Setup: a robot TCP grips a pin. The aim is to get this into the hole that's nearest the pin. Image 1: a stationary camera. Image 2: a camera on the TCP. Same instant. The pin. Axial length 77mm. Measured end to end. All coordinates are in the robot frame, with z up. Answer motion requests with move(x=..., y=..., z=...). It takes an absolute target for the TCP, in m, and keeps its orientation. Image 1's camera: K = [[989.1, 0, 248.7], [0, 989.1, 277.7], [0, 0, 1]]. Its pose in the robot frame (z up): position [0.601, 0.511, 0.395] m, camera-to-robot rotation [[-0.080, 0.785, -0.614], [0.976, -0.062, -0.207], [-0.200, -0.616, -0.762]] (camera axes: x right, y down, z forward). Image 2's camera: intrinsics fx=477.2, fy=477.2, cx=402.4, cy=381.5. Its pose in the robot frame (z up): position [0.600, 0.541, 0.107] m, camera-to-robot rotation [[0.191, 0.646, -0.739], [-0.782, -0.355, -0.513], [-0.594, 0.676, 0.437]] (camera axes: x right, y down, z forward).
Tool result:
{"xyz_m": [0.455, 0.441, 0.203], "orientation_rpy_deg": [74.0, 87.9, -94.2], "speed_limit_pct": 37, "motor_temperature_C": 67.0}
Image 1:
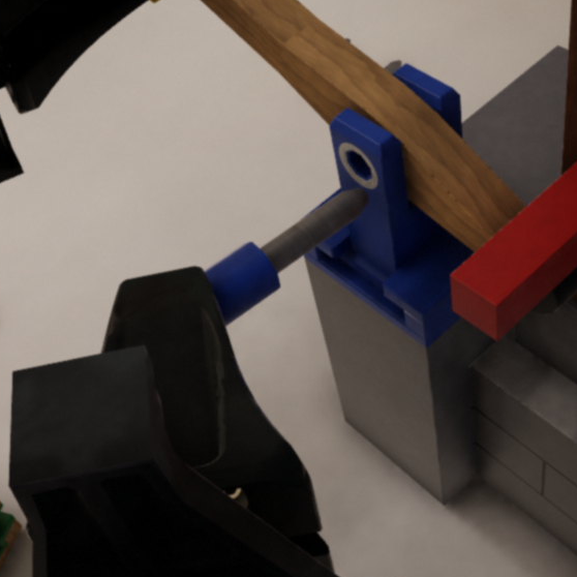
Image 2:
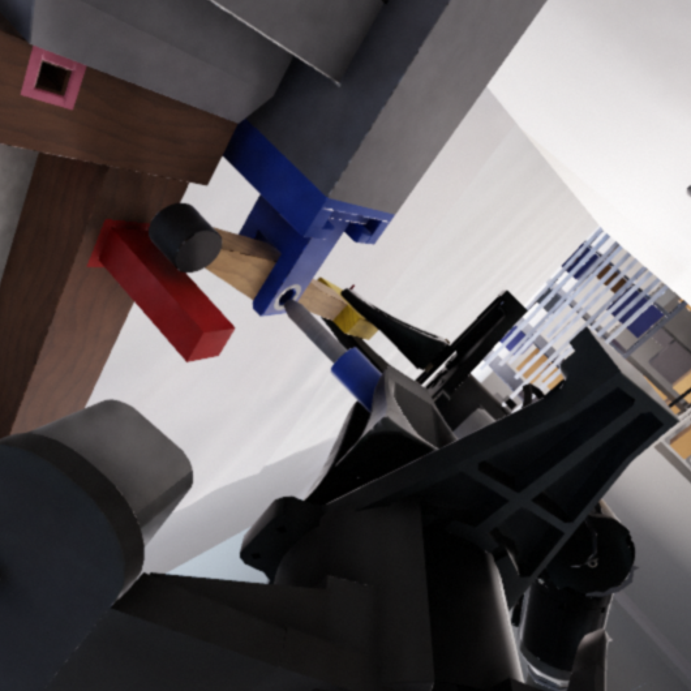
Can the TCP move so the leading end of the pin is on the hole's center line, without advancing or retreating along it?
move(x=0.450, y=0.436, z=0.205)
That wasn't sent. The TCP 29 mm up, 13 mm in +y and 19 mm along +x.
move(x=0.474, y=0.454, z=0.232)
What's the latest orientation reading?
[74.0, 87.9, -94.2]
